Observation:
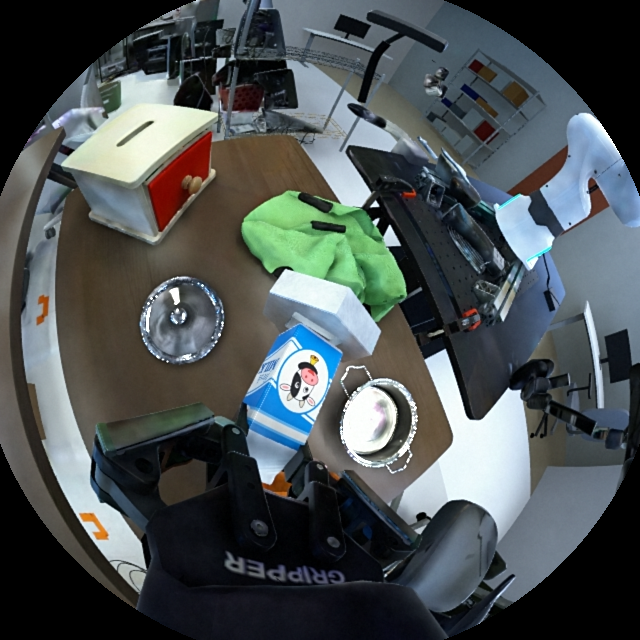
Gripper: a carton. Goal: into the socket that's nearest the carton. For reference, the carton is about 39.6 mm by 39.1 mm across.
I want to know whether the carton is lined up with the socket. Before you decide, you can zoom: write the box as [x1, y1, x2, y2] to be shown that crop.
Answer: [210, 280, 420, 490]
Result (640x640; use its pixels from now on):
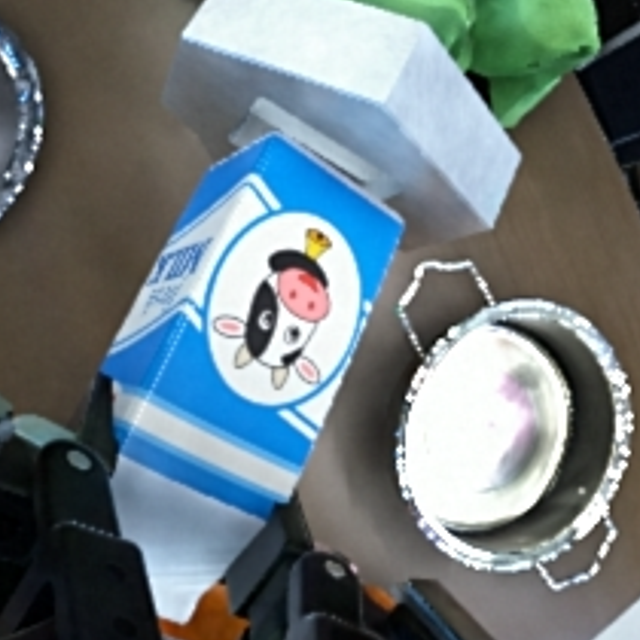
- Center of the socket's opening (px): (310, 162)
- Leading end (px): (304, 189)
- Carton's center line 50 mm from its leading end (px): (216, 372)
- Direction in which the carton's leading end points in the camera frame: [0.38, -0.77, 0.52]
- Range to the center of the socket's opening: 18.1 cm
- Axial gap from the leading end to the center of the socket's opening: 7.4 mm
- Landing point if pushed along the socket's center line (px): (318, 165)
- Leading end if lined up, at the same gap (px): (296, 186)

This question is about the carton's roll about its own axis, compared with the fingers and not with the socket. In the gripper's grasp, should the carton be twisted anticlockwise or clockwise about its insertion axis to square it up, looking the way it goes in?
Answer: Anticlockwise

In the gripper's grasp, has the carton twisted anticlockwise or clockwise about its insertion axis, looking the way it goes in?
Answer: Clockwise

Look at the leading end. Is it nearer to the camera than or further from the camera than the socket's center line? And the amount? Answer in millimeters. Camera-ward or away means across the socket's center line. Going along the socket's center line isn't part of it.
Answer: Hard to tell from this view: probably between 9.0 mm nearer and 1.0 mm further. A closer look or another angle would help.

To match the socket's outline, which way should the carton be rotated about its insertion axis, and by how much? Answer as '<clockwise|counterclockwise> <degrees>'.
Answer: counterclockwise 11

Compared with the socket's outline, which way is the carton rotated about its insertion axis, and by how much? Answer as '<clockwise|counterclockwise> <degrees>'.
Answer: clockwise 11

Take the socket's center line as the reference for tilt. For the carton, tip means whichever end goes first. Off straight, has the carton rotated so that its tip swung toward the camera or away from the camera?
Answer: Away from the camera

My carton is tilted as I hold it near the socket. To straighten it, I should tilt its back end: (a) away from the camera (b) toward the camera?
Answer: a

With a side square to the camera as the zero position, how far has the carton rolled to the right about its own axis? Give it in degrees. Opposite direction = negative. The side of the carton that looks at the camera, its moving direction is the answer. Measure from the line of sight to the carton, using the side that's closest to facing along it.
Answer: 21
